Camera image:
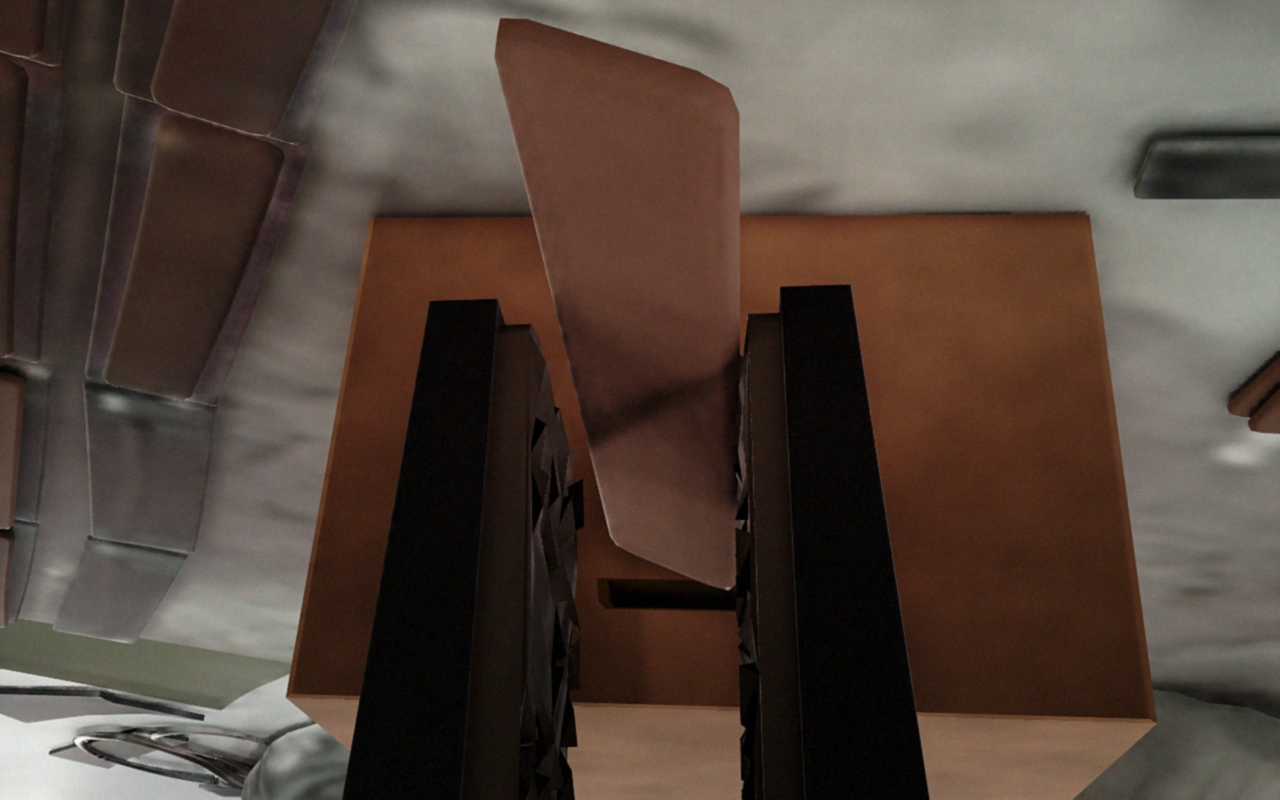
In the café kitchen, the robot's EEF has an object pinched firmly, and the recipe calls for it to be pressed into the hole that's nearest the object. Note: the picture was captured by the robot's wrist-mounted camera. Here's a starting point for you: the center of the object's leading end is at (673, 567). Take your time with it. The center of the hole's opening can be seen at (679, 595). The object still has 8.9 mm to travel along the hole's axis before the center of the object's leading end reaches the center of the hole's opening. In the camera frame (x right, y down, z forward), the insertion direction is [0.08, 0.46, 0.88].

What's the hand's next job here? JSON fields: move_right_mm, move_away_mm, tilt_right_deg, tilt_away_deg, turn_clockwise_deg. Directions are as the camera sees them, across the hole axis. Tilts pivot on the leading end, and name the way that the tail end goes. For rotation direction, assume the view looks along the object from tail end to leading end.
{"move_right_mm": 0.1, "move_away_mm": 0.5, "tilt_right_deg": 0, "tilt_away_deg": 0, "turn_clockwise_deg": -22}
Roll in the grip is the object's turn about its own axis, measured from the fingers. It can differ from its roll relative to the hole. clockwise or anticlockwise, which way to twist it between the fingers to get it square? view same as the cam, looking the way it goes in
anticlockwise
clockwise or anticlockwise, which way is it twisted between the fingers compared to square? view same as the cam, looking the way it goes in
clockwise
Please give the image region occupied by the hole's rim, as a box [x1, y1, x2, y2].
[606, 580, 751, 609]
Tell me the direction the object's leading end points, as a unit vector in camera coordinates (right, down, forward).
[0.07, 0.46, 0.88]
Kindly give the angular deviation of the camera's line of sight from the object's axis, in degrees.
20°
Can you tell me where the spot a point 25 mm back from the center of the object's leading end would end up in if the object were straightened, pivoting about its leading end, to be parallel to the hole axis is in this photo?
(654, 445)
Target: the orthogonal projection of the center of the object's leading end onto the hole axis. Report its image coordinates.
(673, 562)
